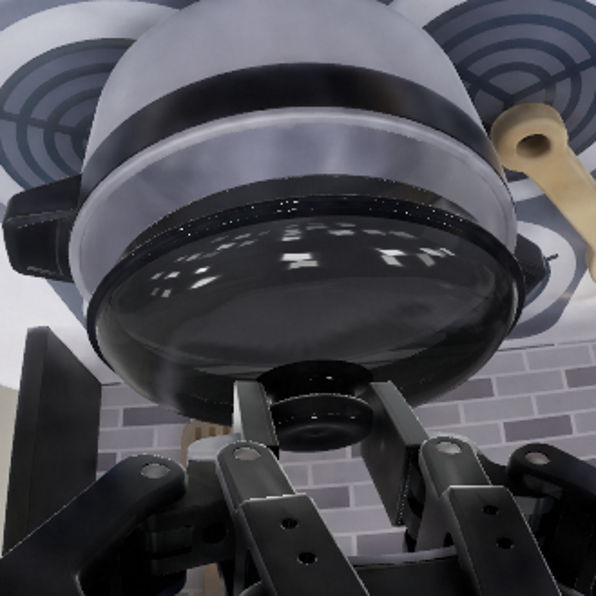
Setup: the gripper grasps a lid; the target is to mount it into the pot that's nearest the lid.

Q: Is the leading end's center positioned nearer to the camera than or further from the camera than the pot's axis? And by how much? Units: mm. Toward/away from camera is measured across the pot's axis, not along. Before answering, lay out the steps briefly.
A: Leading end at [305, 303], pot at [296, 278]
Gap along the axis ≈ 5.0 mm
Pushed straight in, it lands at [304, 288]
Its miss has a component of 10.7 px further from the camera
Scale that way ≈ 1.83 px/mm
Offset = 10.7 / 1.83 = 5.8 mm
Answer: 5.8 mm further
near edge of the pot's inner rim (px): [279, 126]
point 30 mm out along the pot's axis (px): [304, 378]
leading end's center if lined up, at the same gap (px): [297, 293]
